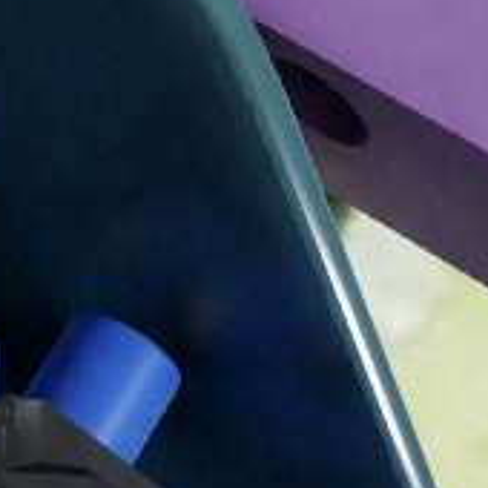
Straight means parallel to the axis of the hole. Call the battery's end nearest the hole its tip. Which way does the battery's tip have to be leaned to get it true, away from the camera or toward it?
Toward

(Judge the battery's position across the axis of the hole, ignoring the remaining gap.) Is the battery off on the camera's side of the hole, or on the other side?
the other side

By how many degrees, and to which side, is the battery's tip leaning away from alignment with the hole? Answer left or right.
5 degrees, left

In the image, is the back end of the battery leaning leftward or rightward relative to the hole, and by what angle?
Rightward, 5°
